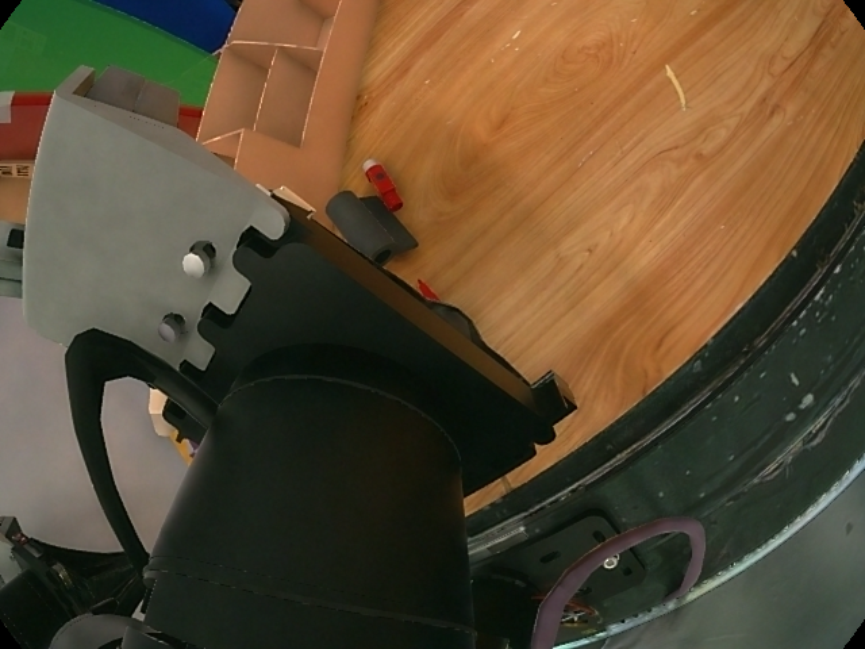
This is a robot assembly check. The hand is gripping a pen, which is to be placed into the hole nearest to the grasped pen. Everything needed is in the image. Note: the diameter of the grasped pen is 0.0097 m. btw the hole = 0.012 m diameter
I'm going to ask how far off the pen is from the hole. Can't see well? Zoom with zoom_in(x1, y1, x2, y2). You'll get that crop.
zoom_in(340, 190, 480, 330)
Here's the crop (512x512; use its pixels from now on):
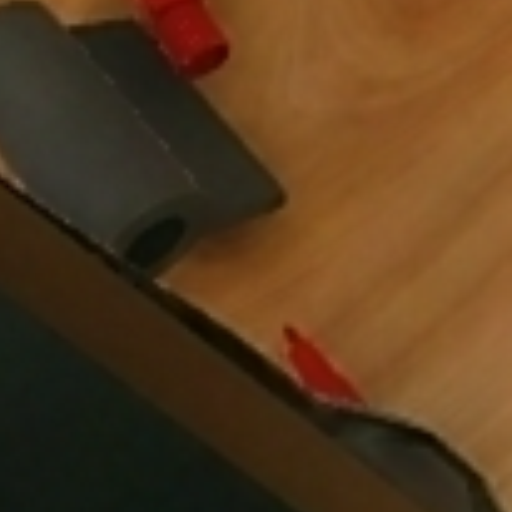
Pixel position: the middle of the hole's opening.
[154, 243]
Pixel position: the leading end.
[286, 325]
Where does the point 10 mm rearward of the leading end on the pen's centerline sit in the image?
[316, 373]
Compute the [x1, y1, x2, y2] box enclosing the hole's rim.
[122, 216, 186, 271]
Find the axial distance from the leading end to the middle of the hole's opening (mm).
23.7
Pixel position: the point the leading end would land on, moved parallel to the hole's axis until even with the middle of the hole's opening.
[196, 216]
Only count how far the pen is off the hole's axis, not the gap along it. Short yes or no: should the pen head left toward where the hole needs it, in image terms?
Yes
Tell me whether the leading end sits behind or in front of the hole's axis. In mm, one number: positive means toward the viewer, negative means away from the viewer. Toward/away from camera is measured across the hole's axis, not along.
-1.8
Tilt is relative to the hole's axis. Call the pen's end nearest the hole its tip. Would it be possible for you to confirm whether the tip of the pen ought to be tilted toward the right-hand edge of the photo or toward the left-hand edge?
It ought to be tilted toward the left-hand edge.
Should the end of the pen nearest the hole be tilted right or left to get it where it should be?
left
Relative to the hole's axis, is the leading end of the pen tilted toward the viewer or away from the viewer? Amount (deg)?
15 degrees away
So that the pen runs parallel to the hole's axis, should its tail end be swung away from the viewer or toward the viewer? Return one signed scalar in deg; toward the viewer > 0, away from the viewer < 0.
-15
